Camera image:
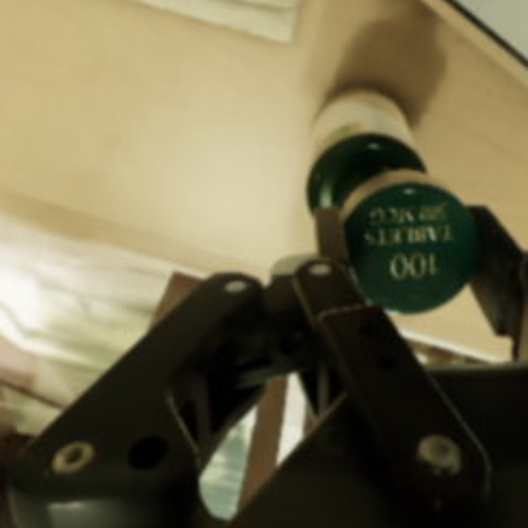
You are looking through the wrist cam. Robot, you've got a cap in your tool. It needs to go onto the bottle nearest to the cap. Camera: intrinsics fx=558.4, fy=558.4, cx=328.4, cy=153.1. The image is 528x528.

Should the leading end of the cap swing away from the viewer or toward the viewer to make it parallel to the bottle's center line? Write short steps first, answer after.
Leading end at (401, 232)
10 mm back along its center line: (406, 245)
If it were straight, that would be at (405, 249)
The difference has a component of 3.0 px toward the viewer
At about 3.08 px/mm, that's 3.0 / 3.08 = 1.0 mm
Its rear end leans asin(1.0 / 10) = 6° that way, so its leading end points away from the viewer
So: toward
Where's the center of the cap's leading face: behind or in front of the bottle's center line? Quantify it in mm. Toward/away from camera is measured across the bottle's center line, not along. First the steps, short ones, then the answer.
Leading end at (401, 232), bottle at (372, 221)
Gap along the axis ≈ 32.2 mm
Pushed straight on, it lands at (390, 188)
Its miss has a component of 28.4 px toward the viewer
Scale that way ≈ 2.52 px/mm
Offset = 28.4 / 2.52 = 11.3 mm
So: in front, 11.3 mm
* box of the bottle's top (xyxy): [330, 182, 415, 258]
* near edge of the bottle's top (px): (364, 183)
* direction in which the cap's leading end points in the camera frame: [-0.02, -0.25, 0.97]
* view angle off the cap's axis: 24°
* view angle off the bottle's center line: 27°
